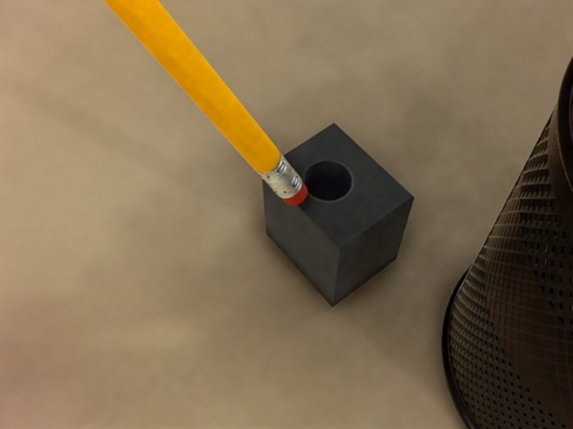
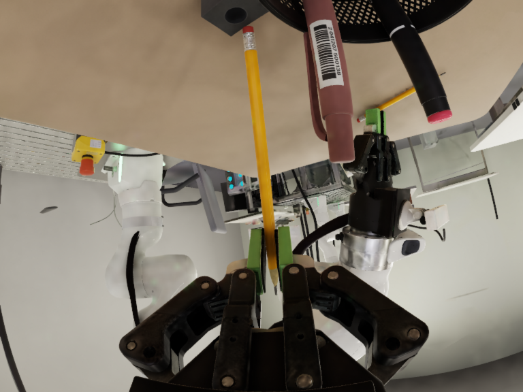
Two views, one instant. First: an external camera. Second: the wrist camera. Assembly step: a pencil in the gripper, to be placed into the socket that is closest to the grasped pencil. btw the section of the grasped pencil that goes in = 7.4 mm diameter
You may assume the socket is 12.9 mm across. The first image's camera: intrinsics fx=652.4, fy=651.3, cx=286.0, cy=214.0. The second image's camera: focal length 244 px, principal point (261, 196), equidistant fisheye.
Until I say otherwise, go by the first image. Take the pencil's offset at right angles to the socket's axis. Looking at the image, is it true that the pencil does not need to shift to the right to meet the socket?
No
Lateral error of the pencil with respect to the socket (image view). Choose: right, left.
Left
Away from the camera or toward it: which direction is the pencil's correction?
Away from the camera.
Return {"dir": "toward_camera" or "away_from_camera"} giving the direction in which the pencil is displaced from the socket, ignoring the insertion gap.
{"dir": "toward_camera"}
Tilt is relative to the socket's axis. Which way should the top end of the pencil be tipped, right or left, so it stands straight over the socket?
It should be tipped right.
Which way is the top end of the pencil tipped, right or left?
It's tipped left.
